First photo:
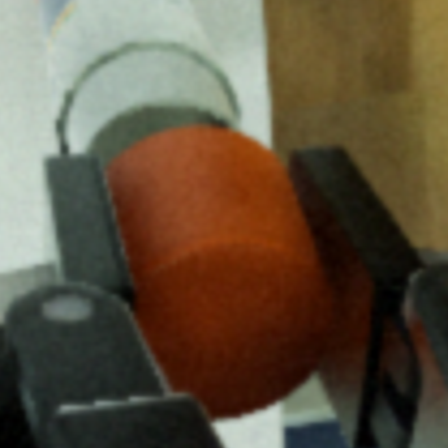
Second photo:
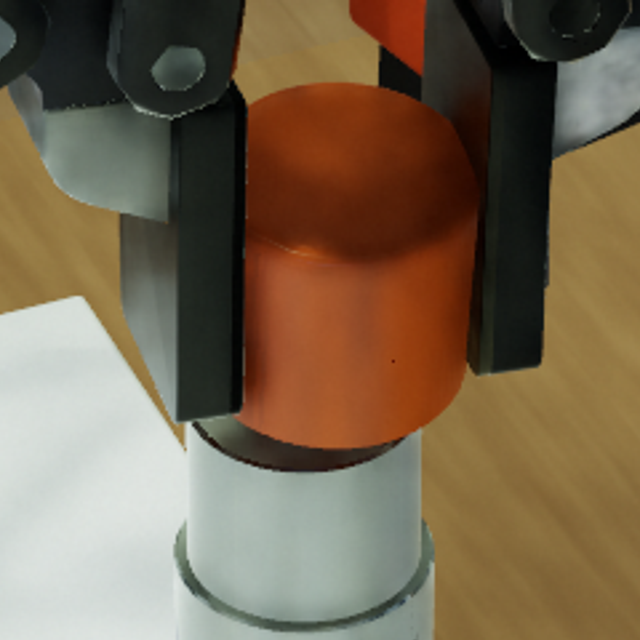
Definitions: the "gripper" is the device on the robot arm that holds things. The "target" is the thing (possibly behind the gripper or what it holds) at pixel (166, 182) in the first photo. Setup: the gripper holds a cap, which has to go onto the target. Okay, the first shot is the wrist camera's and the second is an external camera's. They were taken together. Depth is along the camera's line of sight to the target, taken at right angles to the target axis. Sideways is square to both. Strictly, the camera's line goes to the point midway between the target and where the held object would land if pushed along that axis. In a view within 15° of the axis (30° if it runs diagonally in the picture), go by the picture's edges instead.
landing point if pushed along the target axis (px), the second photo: (330, 407)
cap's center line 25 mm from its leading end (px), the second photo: (343, 170)
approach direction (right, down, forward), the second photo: [-0.02, 0.79, 0.61]
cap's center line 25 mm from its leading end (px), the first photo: (222, 338)
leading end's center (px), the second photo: (330, 354)
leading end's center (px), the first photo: (190, 216)

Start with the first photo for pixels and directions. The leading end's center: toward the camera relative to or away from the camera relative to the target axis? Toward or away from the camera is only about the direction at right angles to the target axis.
away

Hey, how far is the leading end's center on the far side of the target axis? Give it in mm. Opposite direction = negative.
2.4
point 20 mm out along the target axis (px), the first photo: (188, 252)
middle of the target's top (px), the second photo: (303, 400)
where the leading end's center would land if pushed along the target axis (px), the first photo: (183, 194)
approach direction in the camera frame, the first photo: [0.03, -0.35, 0.94]
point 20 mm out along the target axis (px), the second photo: (303, 240)
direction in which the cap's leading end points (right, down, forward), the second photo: [-0.07, 0.70, 0.71]

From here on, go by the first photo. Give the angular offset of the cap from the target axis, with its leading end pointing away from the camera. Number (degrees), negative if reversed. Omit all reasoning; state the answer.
-8

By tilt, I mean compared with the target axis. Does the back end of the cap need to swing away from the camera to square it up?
No

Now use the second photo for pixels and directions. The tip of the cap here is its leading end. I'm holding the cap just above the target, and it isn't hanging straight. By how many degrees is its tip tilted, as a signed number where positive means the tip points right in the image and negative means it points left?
-3°
